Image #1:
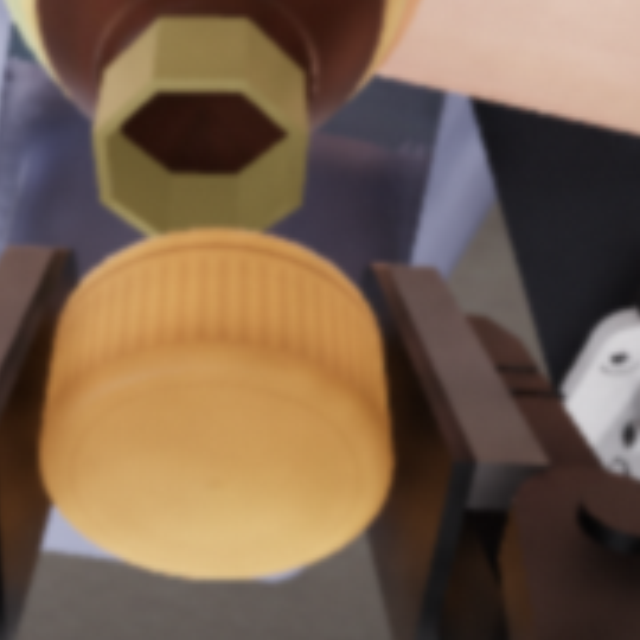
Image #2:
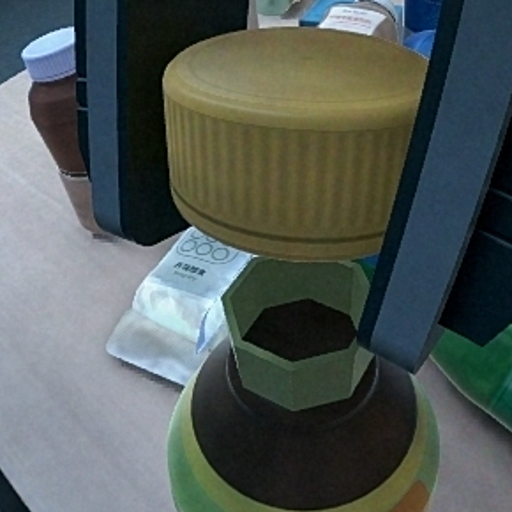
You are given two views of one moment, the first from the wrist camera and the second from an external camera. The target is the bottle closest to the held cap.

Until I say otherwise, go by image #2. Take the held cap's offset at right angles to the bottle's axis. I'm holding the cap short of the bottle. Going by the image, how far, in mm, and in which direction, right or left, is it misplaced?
1.4 mm, right
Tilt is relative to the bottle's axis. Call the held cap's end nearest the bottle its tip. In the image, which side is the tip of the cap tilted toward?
Left
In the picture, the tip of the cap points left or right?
left
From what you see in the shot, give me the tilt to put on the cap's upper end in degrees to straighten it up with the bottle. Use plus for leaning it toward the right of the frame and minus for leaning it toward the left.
-4.0°
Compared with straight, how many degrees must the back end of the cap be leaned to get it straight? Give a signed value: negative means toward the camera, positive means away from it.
-6.4°
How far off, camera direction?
3.0 mm too close to the camera.
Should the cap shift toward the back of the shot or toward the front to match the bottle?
Toward the back
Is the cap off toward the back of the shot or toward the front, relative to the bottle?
Toward the front
